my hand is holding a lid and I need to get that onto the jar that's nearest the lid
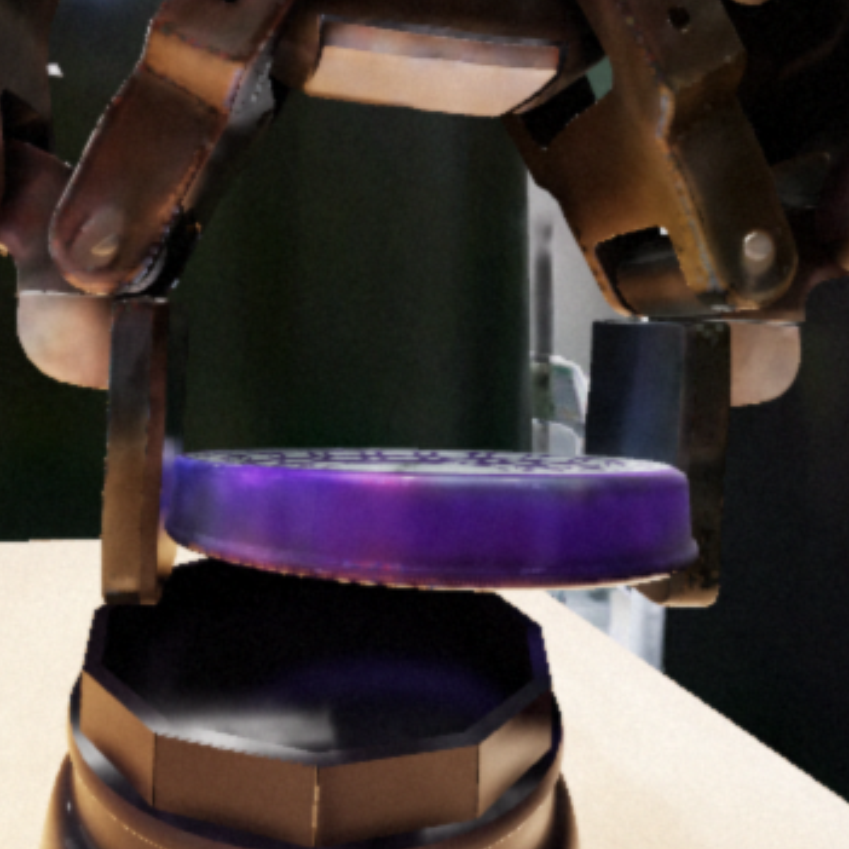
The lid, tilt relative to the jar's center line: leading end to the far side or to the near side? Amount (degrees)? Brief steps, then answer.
If it were straight, the lid would be seen about 74° from end-on
It's seen about 81° from end-on
Its back end leans 81 - 74 = 7° to the far side, so its leading end points to the near side
Answer: near side, 7°

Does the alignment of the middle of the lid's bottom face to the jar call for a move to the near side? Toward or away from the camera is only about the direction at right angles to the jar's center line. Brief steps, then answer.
Leading end at (413, 528), jar at (317, 616)
Gap along the axis ≈ 11.7 mm
Pushed straight on, it lands at (410, 613)
Its miss has a component of 10.0 px to the far side
Scale that way ≈ 3.13 px/mm
Offset = 10.0 / 3.13 = 3.2 mm
Answer: yes

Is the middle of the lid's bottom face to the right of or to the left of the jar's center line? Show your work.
Leading end at (413, 528), jar at (317, 616)
Gap along the axis ≈ 11.7 mm
Pushed straight on, it lands at (410, 613)
Its miss has a component of 93.7 px right
Scale that way ≈ 7.4 px/mm
Offset = 93.7 / 7.4 = 12.7 mm
Answer: right

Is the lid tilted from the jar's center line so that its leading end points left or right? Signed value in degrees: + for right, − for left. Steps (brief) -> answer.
Leading end at (413, 528)
10 mm back along its center line: (413, 454)
If it were straight, that would be at (415, 455)
The difference has a component of 1.4 px left
At about 7.31 px/mm, that's 1.4 / 7.31 = 0.2 mm
Its back end leans asin(0.2 / 10) = 1° that way, so its leading end points right
Answer: 1
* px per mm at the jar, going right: 7.4
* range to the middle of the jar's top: 9.1 cm
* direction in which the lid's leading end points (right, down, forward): [-0.02, 0.99, -0.13]
